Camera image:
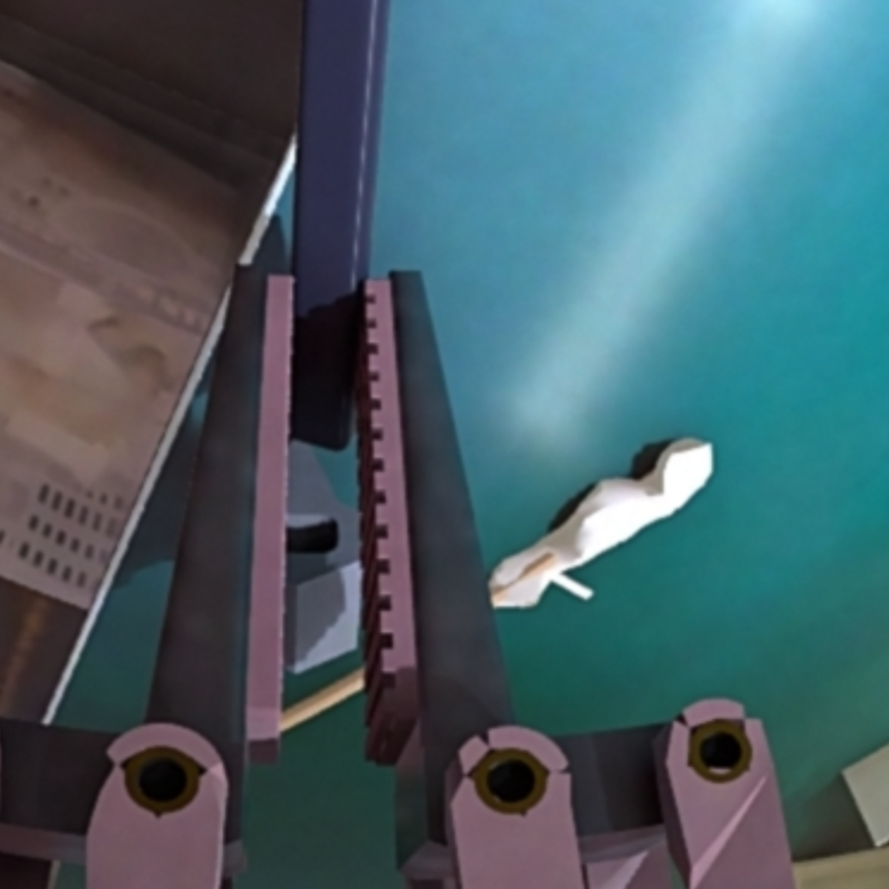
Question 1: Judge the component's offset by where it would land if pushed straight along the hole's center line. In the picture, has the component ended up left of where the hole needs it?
No
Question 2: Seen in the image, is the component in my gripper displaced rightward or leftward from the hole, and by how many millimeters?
Rightward, 3 mm
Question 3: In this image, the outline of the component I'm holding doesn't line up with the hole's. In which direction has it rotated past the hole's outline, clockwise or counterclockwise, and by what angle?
Clockwise, 21.4°.
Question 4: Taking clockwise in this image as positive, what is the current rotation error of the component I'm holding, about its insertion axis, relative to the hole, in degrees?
+21.4°
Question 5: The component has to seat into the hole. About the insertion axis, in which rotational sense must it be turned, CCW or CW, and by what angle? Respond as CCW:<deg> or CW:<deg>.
CCW:21.4
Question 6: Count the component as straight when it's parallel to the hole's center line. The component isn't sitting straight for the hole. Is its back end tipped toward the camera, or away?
Toward
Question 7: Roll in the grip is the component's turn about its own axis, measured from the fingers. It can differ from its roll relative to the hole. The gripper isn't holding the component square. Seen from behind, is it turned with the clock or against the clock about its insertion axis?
It's turned with the clock.
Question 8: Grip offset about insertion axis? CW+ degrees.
+21.8°
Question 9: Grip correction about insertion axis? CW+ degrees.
-21.8°
